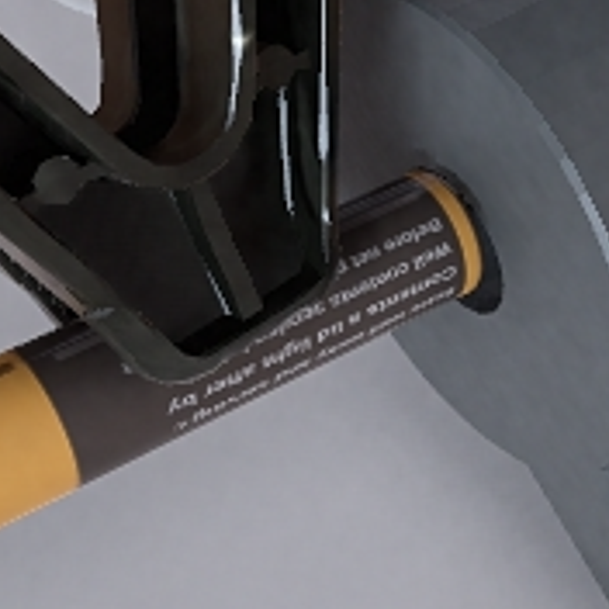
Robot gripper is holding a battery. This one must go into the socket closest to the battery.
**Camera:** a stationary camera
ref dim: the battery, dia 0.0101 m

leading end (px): [449, 227]
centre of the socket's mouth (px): [451, 241]
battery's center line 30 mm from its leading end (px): [79, 402]
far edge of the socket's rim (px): [422, 257]
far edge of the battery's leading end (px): [424, 242]
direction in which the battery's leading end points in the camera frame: [0.72, -0.37, 0.58]
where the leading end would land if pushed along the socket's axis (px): [461, 221]
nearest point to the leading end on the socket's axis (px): [440, 247]
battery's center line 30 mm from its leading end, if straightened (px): [88, 428]

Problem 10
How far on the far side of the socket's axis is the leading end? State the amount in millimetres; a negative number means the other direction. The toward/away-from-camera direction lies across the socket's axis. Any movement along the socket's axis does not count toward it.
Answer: -3.4

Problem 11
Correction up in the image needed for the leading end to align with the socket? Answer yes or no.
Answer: no

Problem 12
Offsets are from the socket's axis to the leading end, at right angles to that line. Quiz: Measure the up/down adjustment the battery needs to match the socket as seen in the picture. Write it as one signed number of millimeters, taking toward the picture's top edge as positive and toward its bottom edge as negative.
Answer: -1.0 mm

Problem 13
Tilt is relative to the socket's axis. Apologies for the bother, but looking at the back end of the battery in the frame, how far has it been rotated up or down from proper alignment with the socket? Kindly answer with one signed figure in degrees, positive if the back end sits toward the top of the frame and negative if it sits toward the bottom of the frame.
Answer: +3°

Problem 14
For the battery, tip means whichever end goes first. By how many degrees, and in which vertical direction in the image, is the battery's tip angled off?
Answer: 3° down
